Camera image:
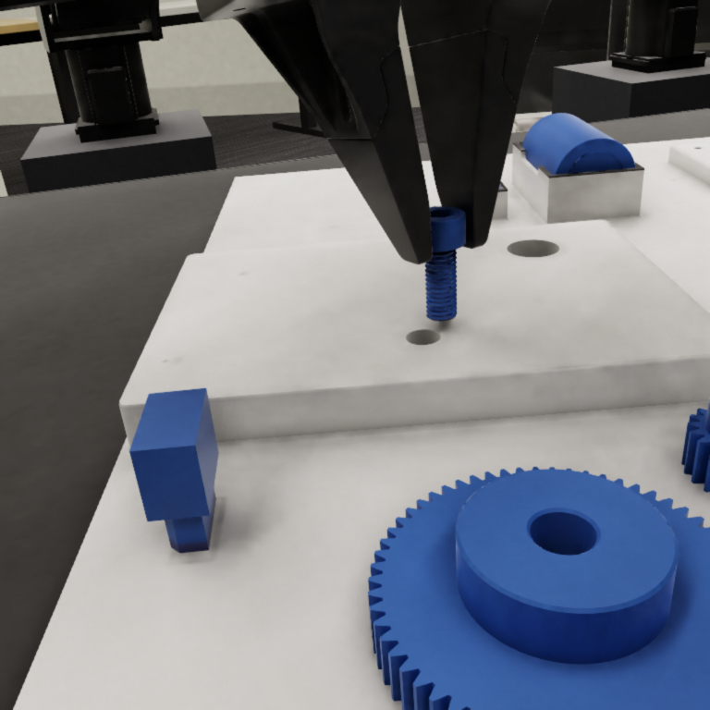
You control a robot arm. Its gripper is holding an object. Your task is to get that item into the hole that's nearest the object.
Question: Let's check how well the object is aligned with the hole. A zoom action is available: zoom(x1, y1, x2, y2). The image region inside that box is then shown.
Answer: zoom(340, 210, 520, 390)
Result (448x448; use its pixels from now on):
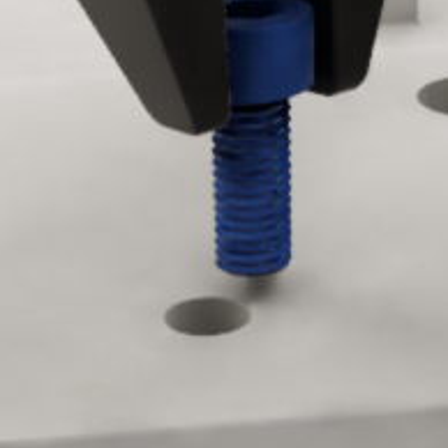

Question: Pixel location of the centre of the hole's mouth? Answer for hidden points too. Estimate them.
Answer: [207, 315]

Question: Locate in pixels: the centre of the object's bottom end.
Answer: [253, 262]

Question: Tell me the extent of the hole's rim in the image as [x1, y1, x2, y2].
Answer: [165, 296, 250, 334]

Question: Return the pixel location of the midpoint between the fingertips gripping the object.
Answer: [263, 103]

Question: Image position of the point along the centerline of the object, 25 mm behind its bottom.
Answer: [248, 39]

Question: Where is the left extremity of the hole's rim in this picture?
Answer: [164, 316]

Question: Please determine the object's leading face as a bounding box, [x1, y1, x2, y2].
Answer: [215, 247, 291, 279]

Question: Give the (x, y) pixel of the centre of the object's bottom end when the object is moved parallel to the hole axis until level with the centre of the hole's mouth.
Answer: [254, 286]

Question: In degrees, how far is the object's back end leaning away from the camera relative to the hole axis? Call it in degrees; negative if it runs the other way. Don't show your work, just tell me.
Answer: 0

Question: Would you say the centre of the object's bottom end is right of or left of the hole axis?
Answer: Right

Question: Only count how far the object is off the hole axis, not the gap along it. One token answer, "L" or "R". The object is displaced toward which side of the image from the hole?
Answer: R

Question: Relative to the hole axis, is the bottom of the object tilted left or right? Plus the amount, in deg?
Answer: 0°

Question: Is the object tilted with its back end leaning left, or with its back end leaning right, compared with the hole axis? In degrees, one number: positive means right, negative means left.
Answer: 0

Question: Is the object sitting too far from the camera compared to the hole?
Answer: Yes
